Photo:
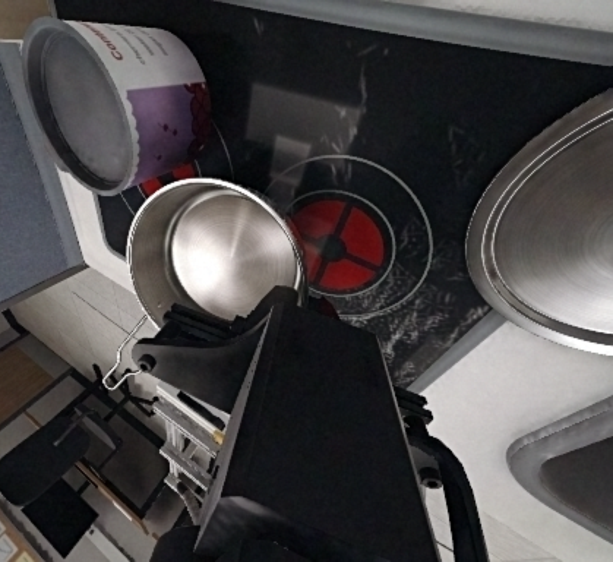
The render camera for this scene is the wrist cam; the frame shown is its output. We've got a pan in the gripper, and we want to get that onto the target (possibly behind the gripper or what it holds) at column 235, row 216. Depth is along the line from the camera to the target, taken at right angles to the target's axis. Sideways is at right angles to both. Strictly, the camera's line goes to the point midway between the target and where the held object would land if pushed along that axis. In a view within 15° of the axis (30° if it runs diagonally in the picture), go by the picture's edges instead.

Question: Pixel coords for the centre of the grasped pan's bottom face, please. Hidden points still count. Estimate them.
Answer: (230, 263)
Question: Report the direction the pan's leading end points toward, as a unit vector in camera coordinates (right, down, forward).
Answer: [0.36, -0.38, 0.86]
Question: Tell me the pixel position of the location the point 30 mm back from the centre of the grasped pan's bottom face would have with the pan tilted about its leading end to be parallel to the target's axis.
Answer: (198, 292)
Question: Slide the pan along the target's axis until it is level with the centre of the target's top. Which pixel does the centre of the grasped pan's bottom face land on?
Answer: (247, 247)
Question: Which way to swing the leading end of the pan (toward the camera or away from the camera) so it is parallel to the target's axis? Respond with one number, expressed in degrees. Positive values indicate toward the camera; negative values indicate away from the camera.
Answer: 17
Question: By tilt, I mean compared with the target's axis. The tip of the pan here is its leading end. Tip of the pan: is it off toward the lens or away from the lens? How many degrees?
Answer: Away from the lens, 17°
